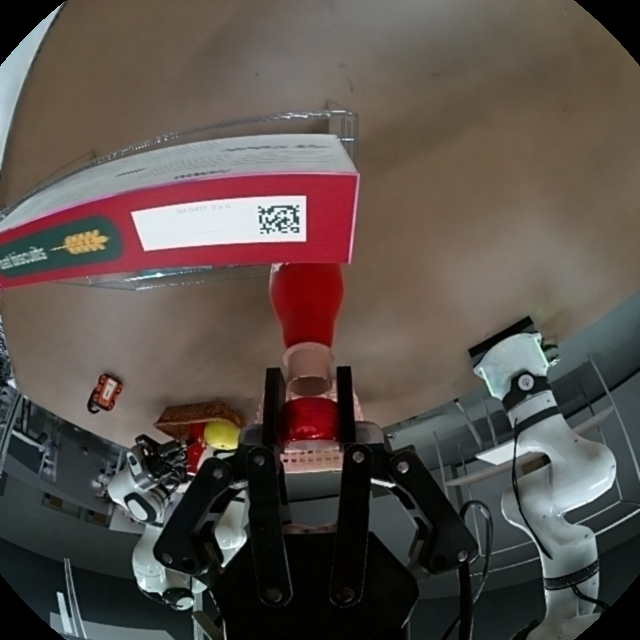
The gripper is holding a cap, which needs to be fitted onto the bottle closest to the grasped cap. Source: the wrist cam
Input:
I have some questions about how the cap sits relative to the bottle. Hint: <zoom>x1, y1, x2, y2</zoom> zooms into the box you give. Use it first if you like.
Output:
<zoom>260, 350, 390, 480</zoom>
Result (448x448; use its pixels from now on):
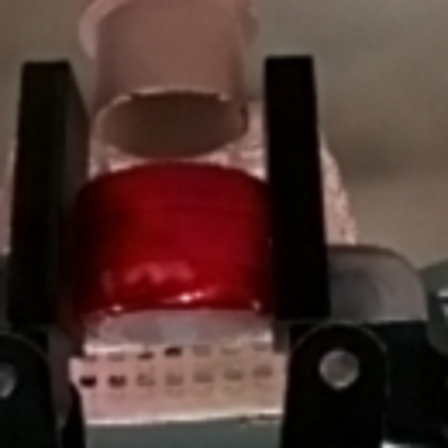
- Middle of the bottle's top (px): (171, 128)
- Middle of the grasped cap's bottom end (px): (174, 199)
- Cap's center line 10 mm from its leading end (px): (176, 266)
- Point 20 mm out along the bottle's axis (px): (174, 251)
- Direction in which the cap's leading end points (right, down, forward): [-0.05, -0.78, 0.62]
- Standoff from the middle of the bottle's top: 12.8 mm
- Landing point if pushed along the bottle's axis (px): (171, 121)
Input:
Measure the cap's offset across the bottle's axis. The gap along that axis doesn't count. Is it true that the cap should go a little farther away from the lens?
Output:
Yes
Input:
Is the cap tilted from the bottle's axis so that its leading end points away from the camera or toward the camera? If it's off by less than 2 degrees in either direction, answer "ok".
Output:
Toward
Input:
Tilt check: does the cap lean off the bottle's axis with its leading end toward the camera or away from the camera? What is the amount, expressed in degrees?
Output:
4 degrees toward
